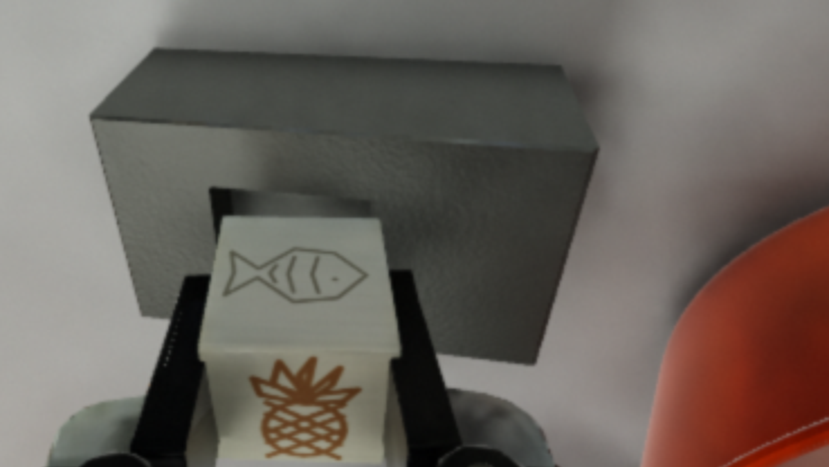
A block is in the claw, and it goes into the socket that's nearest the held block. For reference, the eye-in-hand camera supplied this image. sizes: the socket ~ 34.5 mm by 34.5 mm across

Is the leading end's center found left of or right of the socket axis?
right
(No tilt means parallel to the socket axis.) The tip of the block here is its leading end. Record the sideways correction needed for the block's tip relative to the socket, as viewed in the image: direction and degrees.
Right, 9.4°
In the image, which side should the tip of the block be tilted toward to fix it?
Right
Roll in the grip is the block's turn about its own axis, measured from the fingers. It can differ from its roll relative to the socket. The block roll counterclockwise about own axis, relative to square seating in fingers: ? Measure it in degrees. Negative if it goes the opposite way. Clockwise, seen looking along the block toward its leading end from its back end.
-1.5
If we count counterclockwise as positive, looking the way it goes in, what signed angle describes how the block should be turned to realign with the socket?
2.4°
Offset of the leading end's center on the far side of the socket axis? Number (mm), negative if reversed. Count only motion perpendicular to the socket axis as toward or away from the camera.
-5.0
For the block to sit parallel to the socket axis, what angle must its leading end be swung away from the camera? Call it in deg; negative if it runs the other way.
-2.4
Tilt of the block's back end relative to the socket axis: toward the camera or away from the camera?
toward
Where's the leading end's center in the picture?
(300, 273)
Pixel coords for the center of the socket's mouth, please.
(291, 255)
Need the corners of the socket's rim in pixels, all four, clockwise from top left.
(207, 186), (371, 200), (366, 317), (224, 300)
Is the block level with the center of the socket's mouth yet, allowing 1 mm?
no
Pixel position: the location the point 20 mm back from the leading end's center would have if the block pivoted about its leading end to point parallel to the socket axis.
(280, 354)
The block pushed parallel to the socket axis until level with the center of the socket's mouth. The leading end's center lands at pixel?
(307, 242)
